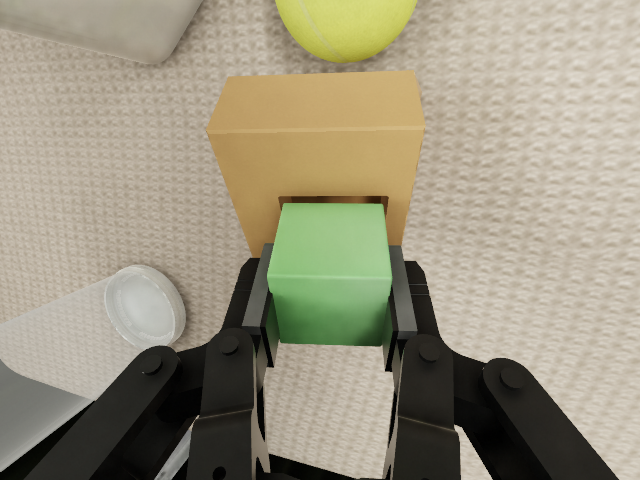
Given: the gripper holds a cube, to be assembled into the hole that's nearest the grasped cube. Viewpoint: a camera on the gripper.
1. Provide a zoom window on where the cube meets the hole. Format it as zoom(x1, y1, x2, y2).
zoom(150, 90, 400, 340)
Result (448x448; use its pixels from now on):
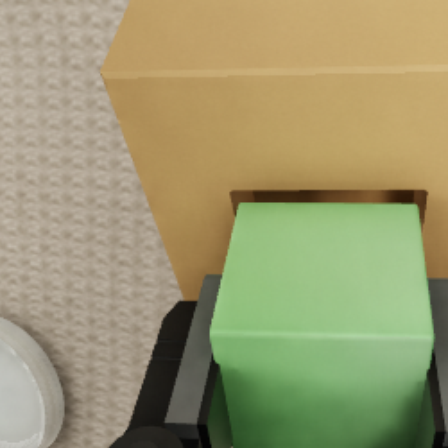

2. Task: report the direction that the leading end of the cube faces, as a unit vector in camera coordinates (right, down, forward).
[0.06, -0.67, 0.74]

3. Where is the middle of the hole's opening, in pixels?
(330, 253)

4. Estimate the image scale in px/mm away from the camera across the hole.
2.7

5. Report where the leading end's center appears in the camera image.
(328, 267)

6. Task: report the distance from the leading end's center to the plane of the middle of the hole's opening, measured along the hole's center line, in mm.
7.6

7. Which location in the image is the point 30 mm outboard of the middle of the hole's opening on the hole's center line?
(325, 367)

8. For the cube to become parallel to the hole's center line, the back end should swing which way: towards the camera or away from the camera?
away

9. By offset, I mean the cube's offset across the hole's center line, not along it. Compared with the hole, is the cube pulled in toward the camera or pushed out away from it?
Pulled in

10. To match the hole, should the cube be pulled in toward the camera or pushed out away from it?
Pushed out

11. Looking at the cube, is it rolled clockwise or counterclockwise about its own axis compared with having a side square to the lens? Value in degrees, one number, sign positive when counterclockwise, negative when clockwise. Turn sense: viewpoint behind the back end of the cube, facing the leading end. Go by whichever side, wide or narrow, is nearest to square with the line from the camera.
2

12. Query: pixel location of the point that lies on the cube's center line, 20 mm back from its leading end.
(325, 336)

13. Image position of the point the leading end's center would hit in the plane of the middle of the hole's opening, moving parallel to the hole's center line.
(329, 241)
